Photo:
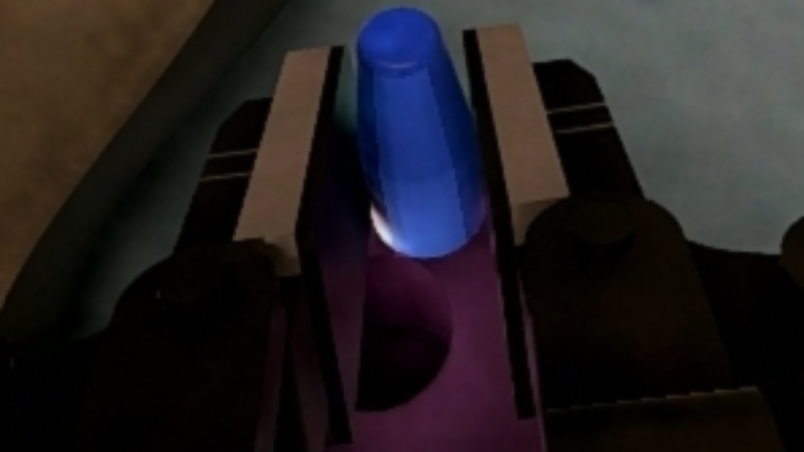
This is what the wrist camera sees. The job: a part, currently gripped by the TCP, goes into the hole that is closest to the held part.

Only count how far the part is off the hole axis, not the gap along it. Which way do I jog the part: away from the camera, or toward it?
toward
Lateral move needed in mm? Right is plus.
-10 mm
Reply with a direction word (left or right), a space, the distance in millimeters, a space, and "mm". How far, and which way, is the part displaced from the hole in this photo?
right 10 mm
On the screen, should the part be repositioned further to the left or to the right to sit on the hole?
It should be repositioned further to the left.
